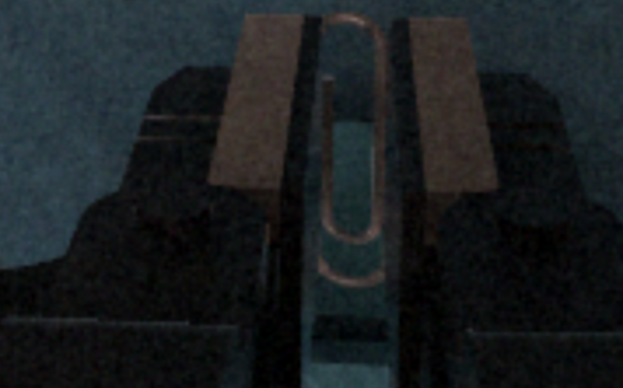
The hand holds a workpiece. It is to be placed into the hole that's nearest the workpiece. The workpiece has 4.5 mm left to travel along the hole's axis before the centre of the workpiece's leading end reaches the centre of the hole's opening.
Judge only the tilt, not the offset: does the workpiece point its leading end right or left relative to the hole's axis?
Left
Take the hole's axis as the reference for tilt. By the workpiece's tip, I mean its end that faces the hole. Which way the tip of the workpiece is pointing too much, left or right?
It points too much to the left.
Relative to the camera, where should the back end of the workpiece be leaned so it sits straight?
Away from the camera
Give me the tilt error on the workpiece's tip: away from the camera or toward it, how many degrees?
Away from the camera, 2°
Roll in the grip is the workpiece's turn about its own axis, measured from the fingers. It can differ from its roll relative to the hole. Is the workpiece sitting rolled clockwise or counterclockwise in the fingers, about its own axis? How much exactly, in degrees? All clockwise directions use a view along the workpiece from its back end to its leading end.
Clockwise, 12°
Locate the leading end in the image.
(350, 287)
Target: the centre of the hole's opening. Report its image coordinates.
(352, 328)
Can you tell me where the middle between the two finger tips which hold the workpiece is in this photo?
(354, 153)
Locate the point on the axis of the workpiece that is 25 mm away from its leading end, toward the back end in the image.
(353, 45)
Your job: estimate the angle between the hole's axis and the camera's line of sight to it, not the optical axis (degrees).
56°
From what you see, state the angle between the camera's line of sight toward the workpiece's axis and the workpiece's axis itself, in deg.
55°
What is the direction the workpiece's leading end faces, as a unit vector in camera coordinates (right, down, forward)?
[0.00, 0.93, 0.36]
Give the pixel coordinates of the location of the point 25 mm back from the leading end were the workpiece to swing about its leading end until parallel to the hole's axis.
(328, 43)
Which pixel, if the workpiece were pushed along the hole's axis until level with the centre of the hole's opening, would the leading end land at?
(354, 328)
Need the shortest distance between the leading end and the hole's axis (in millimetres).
0.2 mm
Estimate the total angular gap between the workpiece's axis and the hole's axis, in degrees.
5°
